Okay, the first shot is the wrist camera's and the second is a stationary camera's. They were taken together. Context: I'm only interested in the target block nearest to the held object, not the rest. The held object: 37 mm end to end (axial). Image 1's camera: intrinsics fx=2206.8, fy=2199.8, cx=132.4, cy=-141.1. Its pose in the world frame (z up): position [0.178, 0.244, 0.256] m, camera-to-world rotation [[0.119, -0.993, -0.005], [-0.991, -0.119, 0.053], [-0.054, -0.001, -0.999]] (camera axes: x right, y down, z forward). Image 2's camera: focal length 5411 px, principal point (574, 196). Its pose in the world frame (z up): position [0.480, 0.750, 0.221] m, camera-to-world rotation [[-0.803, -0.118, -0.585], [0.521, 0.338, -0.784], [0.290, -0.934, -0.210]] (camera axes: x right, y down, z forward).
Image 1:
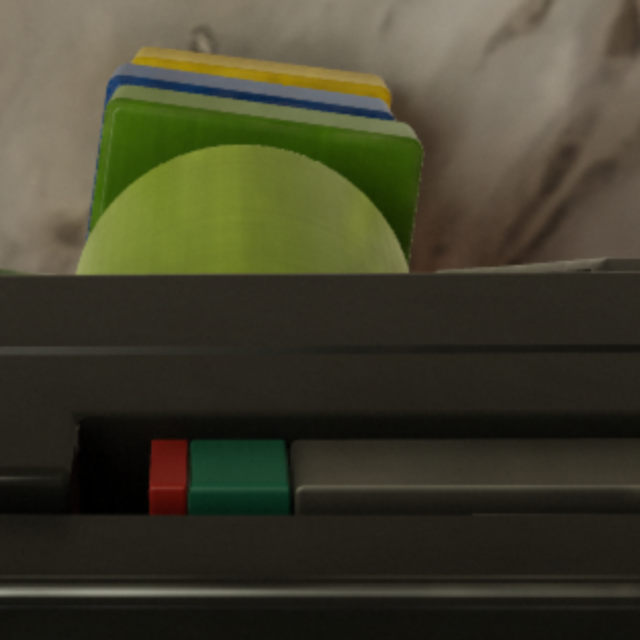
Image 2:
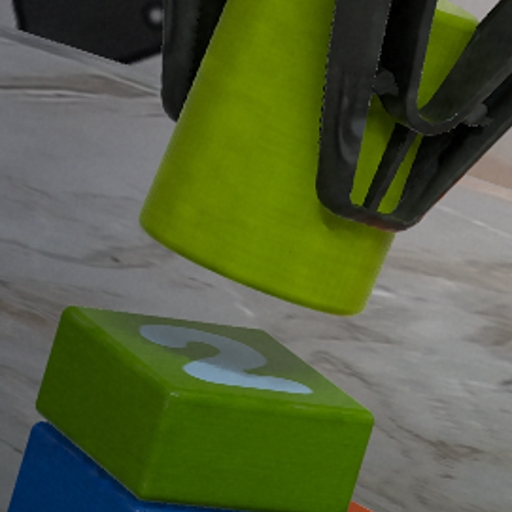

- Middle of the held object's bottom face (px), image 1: (242, 304)
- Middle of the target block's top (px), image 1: (244, 277)
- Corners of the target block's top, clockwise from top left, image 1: (104, 96), (423, 136), (384, 458), (66, 416)
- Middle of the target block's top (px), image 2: (220, 357)
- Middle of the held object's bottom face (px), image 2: (248, 271)
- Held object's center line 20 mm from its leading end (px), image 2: (313, 113)
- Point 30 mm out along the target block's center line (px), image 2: (291, 116)
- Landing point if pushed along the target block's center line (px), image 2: (222, 358)
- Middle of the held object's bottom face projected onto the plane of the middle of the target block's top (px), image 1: (242, 279)
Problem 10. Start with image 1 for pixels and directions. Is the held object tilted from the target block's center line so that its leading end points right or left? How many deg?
Left, 1 degree
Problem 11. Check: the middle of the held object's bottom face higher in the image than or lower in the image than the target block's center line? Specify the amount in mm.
Lower, 0.2 mm
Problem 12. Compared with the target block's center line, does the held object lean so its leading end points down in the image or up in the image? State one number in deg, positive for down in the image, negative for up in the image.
-9
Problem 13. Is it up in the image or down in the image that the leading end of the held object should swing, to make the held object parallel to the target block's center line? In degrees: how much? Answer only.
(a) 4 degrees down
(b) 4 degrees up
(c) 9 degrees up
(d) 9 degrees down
d
